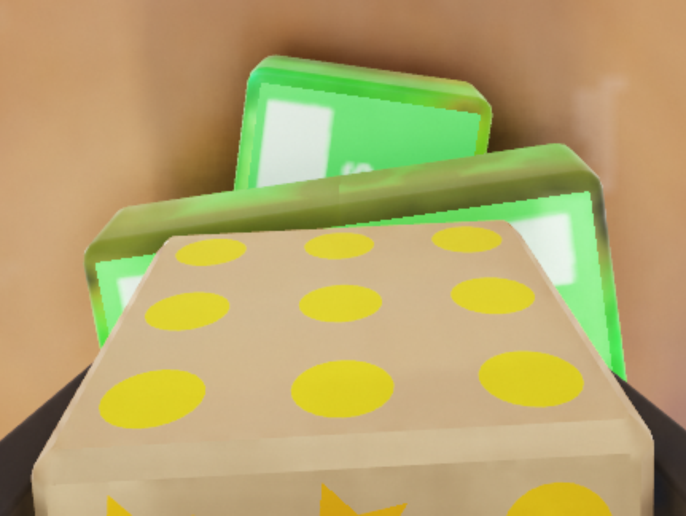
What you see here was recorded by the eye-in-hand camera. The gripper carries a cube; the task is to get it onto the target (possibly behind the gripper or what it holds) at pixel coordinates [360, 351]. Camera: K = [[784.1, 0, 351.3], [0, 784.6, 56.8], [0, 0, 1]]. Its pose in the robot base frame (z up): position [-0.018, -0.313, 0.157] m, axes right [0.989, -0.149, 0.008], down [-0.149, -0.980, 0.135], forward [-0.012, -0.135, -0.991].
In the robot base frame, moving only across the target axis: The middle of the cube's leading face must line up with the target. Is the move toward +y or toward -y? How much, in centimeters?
+y, 0.3 cm
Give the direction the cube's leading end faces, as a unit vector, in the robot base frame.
[-0.02, 0.01, -1.00]
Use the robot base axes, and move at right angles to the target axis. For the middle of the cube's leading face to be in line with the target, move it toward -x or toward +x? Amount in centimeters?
+x, 0.3 cm
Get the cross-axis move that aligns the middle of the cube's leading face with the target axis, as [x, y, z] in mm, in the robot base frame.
[2.8, 3.2, 0.0]
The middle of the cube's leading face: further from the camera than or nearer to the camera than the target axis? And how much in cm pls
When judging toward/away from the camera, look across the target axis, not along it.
further, 0.4 cm
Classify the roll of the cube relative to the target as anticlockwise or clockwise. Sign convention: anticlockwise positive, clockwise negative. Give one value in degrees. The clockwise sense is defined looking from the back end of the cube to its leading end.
-6
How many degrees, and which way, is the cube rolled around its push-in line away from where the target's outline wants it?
6° clockwise.
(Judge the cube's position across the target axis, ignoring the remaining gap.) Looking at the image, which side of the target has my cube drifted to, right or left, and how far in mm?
Left, 2 mm
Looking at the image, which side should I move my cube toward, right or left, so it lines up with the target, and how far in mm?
Right, 2 mm
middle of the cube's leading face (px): [346, 389]
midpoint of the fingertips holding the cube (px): [347, 378]
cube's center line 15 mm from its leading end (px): [348, 450]
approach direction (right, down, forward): [-0.01, -0.14, 0.99]
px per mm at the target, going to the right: 6.2
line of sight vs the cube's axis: 31°
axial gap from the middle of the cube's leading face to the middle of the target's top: 0.5 cm
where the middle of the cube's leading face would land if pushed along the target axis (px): [346, 372]
